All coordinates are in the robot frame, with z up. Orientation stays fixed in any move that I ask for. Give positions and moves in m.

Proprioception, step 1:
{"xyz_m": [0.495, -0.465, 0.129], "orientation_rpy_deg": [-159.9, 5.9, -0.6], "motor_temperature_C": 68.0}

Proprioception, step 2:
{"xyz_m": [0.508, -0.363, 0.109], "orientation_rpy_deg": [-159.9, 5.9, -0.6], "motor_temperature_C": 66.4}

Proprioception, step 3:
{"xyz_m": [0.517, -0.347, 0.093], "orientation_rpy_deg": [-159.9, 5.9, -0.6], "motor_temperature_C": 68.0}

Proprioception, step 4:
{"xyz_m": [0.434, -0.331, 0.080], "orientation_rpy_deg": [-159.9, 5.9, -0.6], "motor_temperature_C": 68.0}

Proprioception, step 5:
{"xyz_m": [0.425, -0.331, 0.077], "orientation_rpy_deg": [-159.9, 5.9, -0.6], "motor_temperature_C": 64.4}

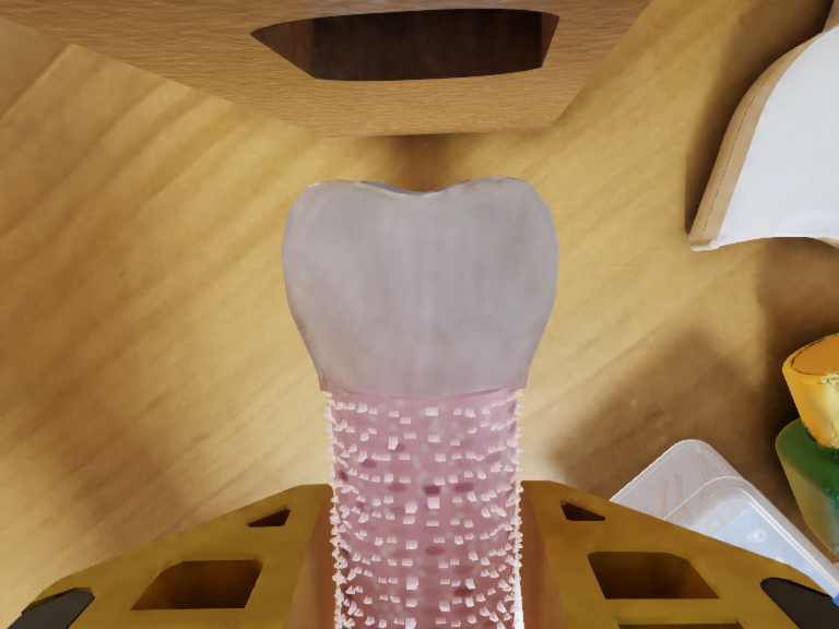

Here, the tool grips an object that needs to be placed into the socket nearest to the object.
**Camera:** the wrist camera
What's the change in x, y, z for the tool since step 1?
[-0.070, 0.134, -0.052]
